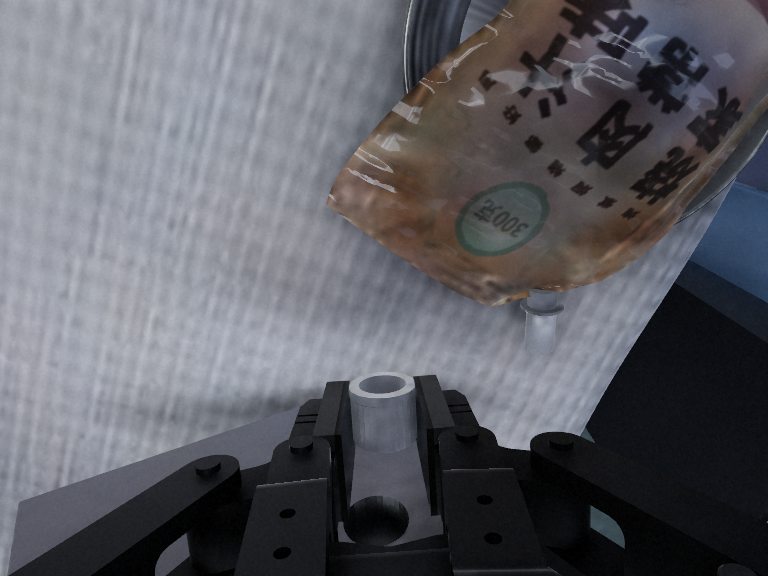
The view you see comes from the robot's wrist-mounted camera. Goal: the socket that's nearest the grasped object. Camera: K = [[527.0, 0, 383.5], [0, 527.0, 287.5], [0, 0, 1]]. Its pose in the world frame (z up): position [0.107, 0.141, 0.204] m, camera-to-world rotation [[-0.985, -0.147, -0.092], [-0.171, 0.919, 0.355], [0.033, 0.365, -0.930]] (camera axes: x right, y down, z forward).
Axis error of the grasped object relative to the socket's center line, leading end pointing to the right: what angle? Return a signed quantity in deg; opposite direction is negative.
-1
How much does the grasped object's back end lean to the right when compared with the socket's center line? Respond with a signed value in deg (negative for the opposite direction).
1
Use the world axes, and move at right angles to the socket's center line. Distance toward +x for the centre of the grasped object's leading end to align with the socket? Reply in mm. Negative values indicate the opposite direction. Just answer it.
4.5
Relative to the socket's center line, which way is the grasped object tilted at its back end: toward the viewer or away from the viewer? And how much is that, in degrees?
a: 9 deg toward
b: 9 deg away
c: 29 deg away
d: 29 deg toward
b
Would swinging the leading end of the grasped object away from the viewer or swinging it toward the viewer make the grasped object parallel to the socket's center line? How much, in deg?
Away, 9 deg
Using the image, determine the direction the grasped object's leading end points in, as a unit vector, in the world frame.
[-0.22, 0.96, 0.16]
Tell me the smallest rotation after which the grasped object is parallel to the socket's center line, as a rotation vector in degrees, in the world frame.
[-9, -2, 1]
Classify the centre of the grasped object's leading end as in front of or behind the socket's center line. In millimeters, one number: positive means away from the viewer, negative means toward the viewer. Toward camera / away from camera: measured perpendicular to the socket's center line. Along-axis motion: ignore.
3.3
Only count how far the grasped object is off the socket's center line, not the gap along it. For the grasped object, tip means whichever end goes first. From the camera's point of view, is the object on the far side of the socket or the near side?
The far side
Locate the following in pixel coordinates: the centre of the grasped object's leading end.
[385, 437]
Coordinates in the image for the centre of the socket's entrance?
[376, 519]
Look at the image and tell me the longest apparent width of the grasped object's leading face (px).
65 px
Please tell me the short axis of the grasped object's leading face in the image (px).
31 px
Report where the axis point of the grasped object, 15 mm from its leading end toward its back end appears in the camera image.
[382, 389]
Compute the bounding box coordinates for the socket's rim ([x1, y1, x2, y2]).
[343, 495, 408, 546]
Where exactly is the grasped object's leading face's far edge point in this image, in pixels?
[383, 422]
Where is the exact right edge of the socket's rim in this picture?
[408, 516]
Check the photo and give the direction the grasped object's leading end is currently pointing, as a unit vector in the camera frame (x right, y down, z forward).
[0.05, 0.98, 0.21]
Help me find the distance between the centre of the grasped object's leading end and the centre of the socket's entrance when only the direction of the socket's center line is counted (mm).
27.2 mm
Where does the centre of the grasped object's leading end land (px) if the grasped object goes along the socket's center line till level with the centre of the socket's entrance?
[390, 510]
